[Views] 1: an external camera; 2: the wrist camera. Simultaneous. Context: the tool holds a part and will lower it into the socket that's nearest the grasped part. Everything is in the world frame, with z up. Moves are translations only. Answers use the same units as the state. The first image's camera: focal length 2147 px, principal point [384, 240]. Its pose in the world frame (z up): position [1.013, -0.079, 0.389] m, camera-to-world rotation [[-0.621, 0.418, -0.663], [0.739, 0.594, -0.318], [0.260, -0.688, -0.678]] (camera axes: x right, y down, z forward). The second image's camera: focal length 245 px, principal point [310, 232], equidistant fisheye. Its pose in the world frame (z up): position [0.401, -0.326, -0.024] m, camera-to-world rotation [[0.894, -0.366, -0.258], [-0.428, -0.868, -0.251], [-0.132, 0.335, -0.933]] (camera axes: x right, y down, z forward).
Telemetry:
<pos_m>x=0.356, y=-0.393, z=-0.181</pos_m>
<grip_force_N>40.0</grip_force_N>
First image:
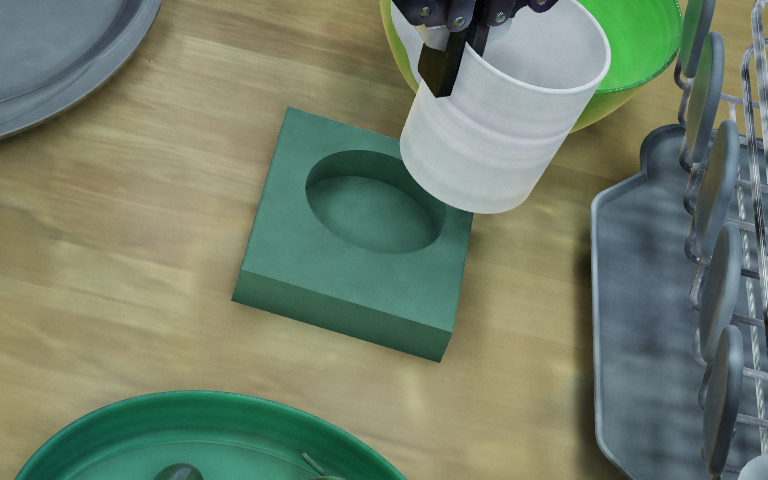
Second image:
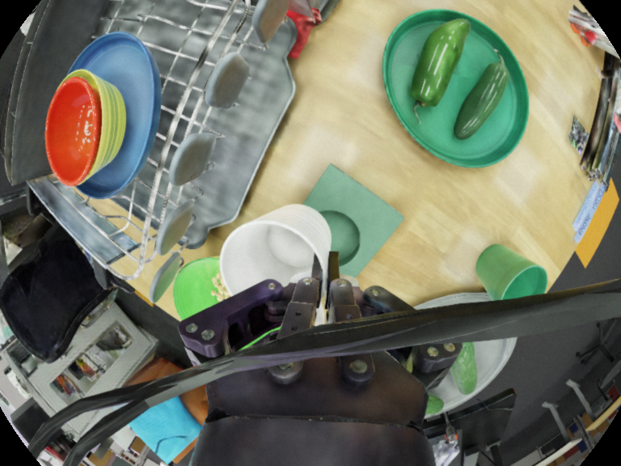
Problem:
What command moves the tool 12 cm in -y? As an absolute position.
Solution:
x=0.356, y=-0.513, z=-0.181

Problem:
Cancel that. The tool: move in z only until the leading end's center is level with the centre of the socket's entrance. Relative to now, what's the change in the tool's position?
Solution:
x=0.000, y=0.000, z=-0.036
